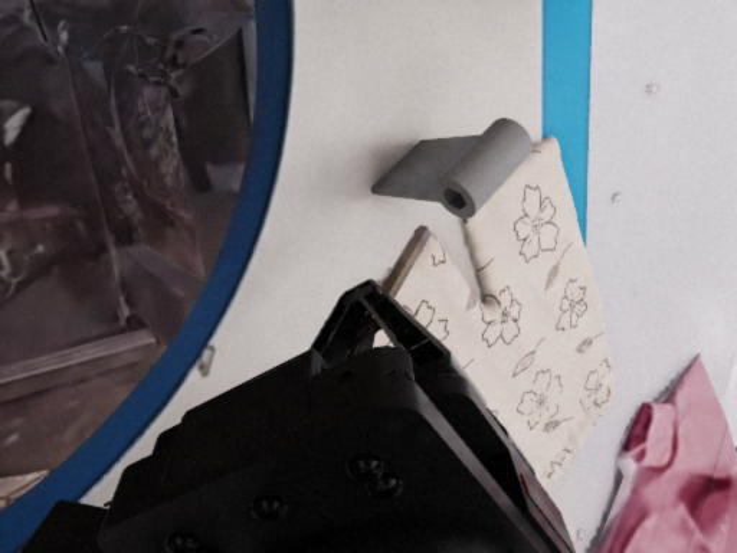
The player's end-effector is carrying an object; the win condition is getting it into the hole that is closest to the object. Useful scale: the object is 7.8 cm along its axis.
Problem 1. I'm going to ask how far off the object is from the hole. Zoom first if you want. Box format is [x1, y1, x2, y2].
[350, 160, 500, 310]
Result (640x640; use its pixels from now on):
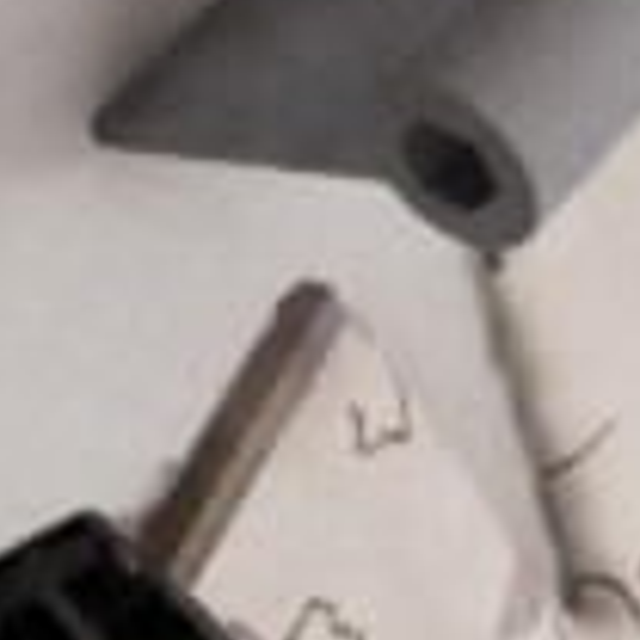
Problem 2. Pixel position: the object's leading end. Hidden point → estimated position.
(318, 298)
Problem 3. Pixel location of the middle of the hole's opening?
(446, 166)
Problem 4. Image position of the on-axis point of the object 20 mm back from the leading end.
(228, 453)
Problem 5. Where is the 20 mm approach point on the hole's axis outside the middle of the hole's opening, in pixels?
(317, 301)
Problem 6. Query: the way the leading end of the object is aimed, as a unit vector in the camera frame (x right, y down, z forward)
[0.45, -0.73, 0.52]
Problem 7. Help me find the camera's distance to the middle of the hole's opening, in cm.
21.7 cm
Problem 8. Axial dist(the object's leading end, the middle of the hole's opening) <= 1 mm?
no
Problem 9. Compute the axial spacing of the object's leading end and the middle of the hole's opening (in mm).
20.5
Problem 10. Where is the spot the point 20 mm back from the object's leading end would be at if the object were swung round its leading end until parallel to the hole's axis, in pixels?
(179, 444)
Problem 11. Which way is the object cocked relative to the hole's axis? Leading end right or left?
left
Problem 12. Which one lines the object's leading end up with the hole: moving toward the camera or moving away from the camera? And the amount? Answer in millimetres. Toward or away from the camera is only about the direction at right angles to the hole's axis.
1.7 mm away
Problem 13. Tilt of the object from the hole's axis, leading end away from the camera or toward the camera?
away
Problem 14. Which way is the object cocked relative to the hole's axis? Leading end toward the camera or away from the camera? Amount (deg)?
13° away
